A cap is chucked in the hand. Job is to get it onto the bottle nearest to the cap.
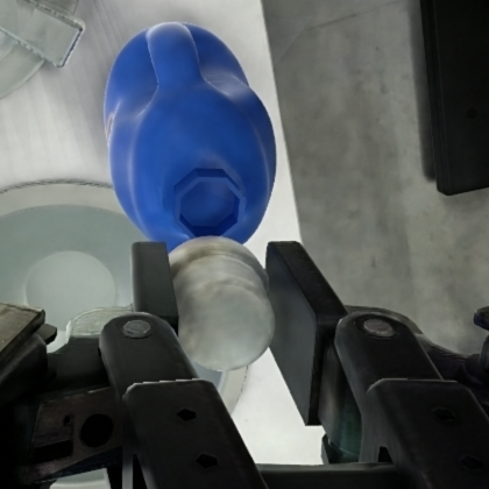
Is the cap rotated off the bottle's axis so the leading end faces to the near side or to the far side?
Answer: far side
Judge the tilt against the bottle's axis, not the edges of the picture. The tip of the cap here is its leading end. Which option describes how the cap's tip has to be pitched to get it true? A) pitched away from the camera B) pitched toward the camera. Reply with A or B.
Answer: B
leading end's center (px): [209, 288]
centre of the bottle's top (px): [209, 210]
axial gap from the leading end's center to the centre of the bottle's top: 40.5 mm
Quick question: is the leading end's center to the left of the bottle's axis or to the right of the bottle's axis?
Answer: left
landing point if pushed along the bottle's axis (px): [190, 222]
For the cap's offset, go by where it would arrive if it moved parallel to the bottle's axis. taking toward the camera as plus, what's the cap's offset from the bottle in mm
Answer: -1.8 mm
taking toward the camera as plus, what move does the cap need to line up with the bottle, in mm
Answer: +1.8 mm
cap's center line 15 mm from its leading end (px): [219, 311]
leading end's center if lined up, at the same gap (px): [232, 273]
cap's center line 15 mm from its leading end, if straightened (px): [218, 320]
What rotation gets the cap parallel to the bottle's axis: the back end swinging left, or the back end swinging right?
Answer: left
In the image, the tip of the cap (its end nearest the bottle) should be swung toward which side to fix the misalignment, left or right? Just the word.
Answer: right
